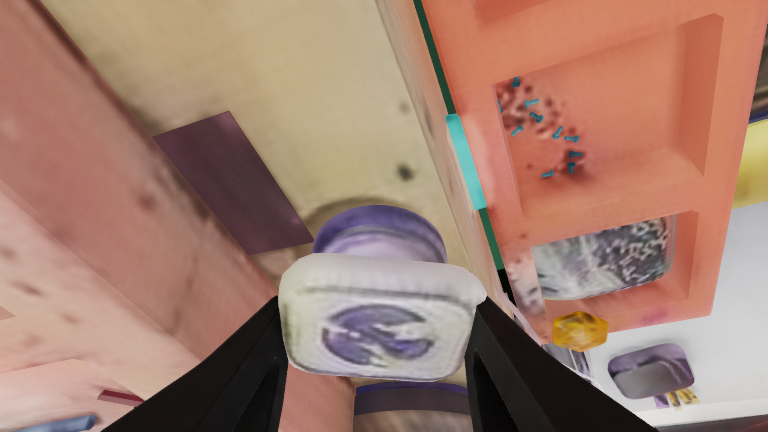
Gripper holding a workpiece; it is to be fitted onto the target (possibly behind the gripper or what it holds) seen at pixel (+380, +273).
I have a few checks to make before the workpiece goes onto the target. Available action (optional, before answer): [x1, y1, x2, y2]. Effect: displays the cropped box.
[280, 130, 570, 420]
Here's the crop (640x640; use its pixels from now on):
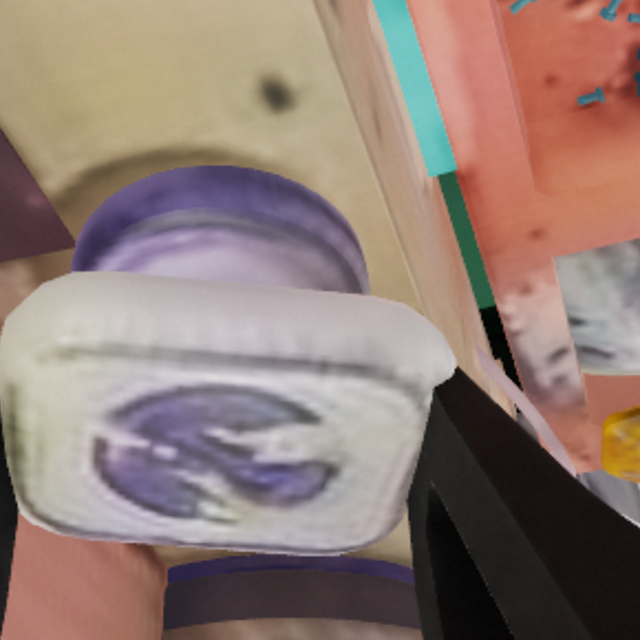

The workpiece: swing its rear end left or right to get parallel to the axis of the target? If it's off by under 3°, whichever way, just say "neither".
neither

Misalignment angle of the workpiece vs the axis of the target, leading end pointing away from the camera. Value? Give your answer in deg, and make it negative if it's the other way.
1.5

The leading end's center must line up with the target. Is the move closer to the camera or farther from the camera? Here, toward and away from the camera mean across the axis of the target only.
closer

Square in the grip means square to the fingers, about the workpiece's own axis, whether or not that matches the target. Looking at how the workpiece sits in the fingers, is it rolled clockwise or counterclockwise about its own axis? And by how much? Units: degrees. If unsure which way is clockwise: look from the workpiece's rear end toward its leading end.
clockwise, 7.0°

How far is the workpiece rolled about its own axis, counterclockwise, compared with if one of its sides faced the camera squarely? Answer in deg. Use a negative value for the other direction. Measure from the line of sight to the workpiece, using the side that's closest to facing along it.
-6.5
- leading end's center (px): (219, 385)
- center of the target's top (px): (220, 316)
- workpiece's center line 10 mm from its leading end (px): (217, 461)
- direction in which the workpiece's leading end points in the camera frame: [0.01, -0.67, 0.74]

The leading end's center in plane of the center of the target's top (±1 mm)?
no
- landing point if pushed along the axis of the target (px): (219, 335)
